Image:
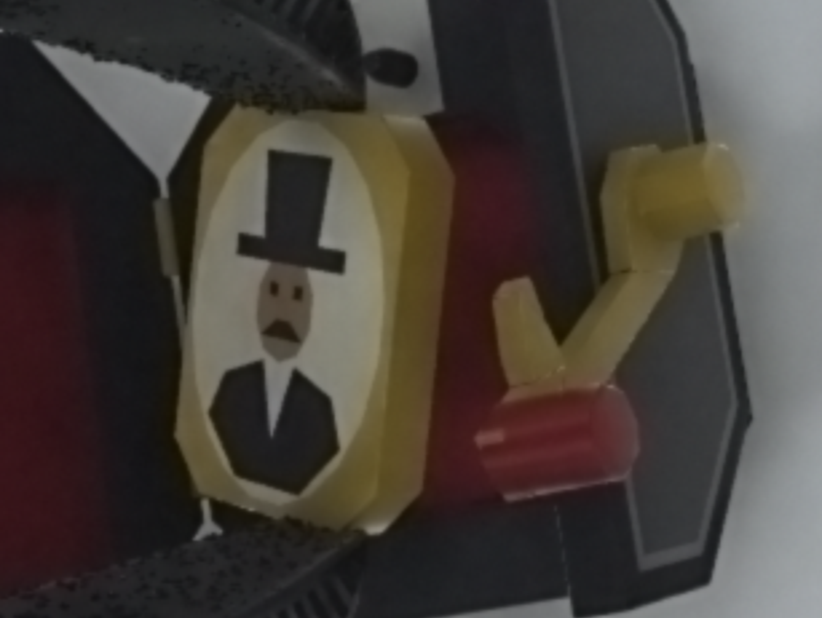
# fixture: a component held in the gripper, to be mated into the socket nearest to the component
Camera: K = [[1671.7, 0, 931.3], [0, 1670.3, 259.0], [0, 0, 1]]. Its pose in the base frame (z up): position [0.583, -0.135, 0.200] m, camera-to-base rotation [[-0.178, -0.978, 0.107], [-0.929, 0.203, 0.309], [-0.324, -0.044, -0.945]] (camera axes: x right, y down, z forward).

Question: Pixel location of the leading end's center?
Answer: (334, 312)

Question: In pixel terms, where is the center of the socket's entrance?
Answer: (419, 323)

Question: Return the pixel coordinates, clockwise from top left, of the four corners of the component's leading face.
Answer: (257, 101), (463, 123), (419, 543), (219, 480)

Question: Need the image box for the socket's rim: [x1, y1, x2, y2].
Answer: [279, 120, 570, 528]

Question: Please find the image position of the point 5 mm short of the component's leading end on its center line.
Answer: (298, 311)

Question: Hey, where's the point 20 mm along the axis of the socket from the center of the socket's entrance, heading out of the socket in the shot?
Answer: (316, 322)

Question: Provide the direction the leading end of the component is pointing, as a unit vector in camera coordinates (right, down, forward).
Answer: [0.54, 0.03, 0.84]

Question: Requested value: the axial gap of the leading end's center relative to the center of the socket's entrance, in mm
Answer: 18.9

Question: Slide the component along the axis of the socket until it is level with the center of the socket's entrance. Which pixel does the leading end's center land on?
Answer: (430, 314)

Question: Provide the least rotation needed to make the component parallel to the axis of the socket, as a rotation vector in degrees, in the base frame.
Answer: [14, -2, 0]

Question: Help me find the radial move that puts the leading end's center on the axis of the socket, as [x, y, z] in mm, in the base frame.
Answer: [-0.9, 1.9, 0.0]

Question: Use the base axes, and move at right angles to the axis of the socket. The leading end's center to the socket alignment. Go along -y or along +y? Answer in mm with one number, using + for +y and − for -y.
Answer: 1.9

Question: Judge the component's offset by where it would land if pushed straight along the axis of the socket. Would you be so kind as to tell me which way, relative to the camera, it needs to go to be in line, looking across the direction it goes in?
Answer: Away from the camera

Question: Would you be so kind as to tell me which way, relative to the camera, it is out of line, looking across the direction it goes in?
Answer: Toward the camera

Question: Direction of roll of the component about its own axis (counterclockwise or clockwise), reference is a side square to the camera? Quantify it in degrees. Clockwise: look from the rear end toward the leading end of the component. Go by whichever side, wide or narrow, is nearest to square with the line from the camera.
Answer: 7° clockwise

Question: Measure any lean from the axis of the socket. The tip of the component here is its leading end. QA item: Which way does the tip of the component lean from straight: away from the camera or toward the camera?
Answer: The tip leans 14° toward the camera.

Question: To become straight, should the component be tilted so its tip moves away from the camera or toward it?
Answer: It should be tilted so its tip moves away from the camera.

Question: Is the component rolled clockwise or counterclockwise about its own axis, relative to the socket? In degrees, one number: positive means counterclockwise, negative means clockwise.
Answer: -19

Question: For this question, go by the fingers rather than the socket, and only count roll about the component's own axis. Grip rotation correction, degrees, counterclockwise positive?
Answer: +8°

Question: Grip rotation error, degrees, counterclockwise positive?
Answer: -8°
